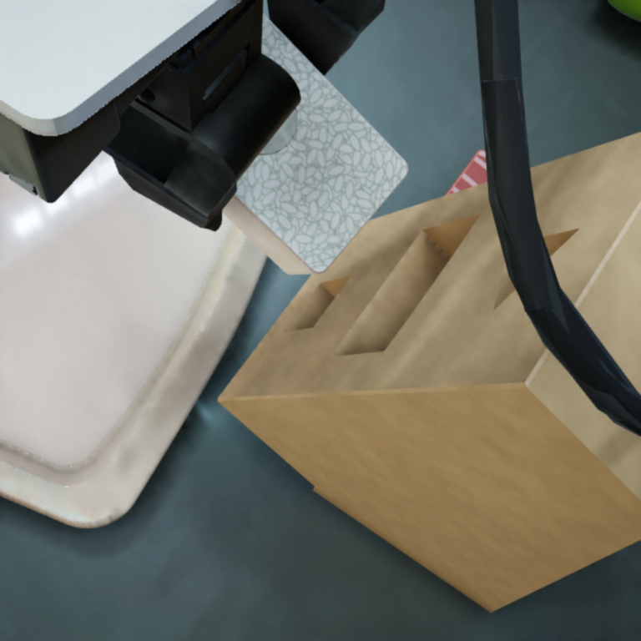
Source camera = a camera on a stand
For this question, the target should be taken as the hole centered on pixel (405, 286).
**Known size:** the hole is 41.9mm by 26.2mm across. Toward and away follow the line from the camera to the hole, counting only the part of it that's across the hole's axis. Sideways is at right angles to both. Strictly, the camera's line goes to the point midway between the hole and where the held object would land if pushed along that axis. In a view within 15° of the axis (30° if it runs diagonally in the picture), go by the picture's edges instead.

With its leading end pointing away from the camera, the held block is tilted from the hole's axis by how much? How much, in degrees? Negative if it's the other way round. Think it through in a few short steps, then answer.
If it were straight, the held block would be seen about 75° from end-on
It's seen about 76° from end-on
Its tail end leans 76 - 75 = 1° away from the camera, so its leading end points toward the camera
Answer: -1
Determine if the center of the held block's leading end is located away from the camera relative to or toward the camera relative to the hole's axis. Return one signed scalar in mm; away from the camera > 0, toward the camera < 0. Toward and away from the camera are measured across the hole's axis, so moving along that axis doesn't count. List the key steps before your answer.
Leading end at x=351, y=225, hole at x=405, y=286
Gap along the axis ≈ 15.1 mm
Pushed straight in, it lands at x=393, y=266
Its miss has a component of 21.8 px away from the camera
Scale that way ≈ 1.32 px/mm
Offset = 21.8 / 1.32 = 16.5 mm
Answer: 16.5
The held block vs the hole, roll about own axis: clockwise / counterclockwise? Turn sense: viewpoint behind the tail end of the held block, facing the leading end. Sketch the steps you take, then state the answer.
Across its leading end, its midline runs from x=307, y=278 to x=395, y=173
Matched to the hole, that would run from x=311, y=277 to x=390, y=175
So it's rolled about 9° clockwise
Answer: Clockwise
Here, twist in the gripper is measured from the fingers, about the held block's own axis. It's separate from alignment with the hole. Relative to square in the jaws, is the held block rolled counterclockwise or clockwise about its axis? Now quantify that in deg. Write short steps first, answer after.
Across its leading end, its midline runs from x=307, y=278 to x=395, y=173
Square in the fingers, that would run from x=312, y=277 to x=389, y=175
So it's rolled about 10° clockwise
Answer: Clockwise, 10°
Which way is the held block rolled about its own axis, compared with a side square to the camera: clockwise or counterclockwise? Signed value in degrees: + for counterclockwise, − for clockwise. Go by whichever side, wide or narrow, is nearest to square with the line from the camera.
18
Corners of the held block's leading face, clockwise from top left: x=379, y=177, x=412, y=169, x=321, y=278, x=293, y=278
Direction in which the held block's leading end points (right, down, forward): [0.70, 0.66, 0.28]
